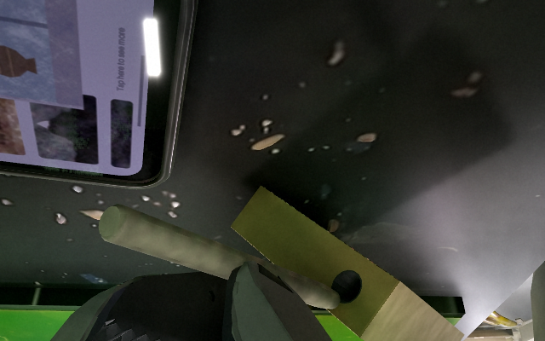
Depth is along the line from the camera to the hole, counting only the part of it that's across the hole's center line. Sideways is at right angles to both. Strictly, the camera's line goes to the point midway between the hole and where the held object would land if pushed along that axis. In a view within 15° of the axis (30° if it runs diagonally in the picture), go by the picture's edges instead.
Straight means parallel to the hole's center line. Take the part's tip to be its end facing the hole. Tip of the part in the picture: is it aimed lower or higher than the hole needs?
higher
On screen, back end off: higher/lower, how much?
Lower, 7°
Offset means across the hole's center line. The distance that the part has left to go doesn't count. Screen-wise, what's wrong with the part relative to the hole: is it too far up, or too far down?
It's too far down on the screen.
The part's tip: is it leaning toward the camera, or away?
away
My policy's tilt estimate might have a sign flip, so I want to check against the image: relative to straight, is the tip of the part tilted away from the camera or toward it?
The tip is tilted away from the camera.
